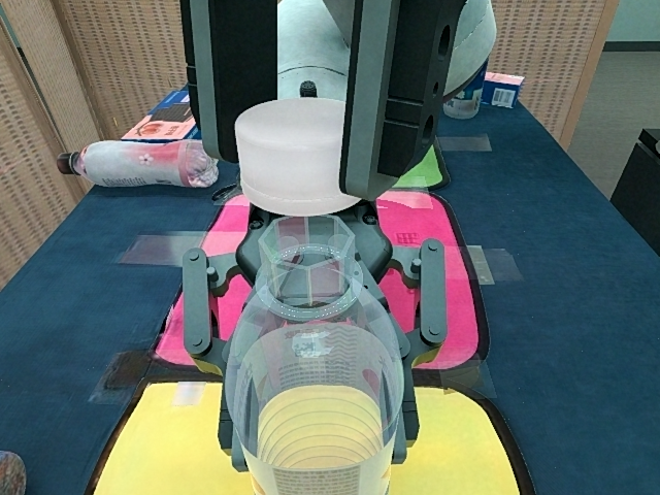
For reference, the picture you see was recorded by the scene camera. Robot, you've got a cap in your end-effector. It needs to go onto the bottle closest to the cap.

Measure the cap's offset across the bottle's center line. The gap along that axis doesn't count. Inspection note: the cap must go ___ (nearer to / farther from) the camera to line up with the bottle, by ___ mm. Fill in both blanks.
Nearer to, 1 mm
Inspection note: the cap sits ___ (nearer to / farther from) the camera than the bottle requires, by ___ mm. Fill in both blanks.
Farther from, 1 mm
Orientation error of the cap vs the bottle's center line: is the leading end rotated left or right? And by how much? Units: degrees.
Left, 1°
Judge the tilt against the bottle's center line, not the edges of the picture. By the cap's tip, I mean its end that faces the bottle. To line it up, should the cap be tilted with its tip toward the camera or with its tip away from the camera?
Tilt it 2° with its tip away from the camera.
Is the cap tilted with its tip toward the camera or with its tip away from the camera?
It's tilted 2° with its tip toward the camera.
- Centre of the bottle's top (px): (306, 237)
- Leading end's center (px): (306, 183)
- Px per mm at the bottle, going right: 3.6
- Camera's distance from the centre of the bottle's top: 11.8 cm
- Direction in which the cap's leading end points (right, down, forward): [0.00, 0.80, 0.59]
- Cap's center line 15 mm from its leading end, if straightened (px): (302, 126)
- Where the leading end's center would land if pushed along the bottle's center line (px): (309, 234)
